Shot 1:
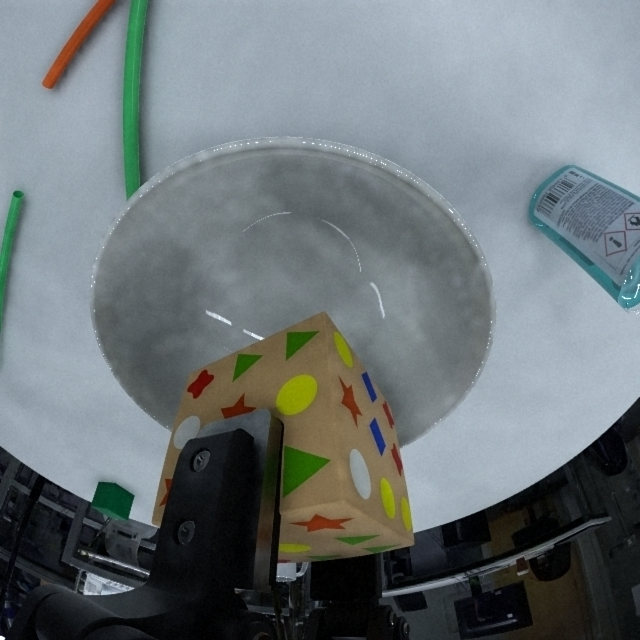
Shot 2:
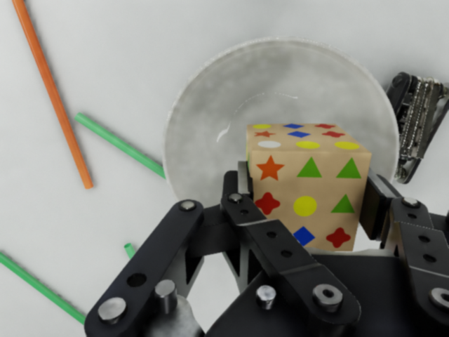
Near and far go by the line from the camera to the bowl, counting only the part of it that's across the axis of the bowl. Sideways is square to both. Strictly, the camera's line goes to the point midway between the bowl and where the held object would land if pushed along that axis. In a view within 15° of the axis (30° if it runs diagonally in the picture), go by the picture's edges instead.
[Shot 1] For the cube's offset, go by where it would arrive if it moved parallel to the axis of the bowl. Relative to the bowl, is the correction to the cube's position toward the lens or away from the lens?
Toward the lens
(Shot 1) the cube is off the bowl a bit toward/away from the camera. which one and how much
away, 5 mm
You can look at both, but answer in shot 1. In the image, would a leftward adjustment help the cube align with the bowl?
Yes
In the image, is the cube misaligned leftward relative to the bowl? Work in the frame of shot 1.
No
